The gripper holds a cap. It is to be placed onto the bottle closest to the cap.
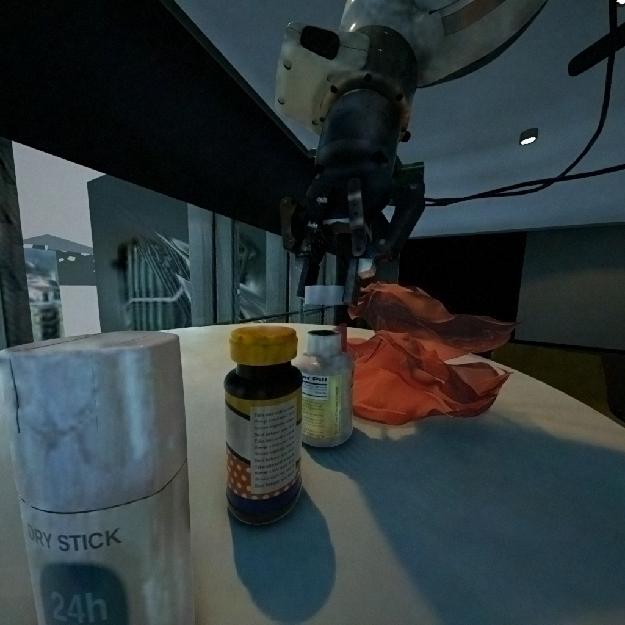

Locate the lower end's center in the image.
(326, 304)

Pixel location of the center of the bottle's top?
(324, 332)

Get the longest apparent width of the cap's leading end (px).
44

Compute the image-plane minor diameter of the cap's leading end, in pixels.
0

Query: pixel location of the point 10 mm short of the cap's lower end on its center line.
(326, 293)

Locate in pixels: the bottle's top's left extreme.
(306, 332)

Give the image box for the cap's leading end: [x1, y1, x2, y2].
[304, 304, 348, 304]

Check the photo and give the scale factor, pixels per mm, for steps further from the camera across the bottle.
0.2

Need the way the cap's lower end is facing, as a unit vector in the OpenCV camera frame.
[-0.01, 1.00, 0.04]

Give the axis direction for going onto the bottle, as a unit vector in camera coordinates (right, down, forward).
[-0.01, 0.99, 0.11]

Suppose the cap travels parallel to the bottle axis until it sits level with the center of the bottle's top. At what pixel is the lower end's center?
(326, 332)

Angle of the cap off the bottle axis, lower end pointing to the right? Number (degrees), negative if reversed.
+0.1

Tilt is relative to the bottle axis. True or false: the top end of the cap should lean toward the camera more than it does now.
True

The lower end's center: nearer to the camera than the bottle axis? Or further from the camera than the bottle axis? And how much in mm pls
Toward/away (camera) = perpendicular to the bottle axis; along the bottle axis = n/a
Hard to tell from this view: somewhere between 15 mm nearer and 4 mm further. I'd look again from closer, or from another side.

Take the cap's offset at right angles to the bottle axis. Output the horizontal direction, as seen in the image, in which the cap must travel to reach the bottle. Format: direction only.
left

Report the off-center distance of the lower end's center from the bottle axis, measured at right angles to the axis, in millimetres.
2
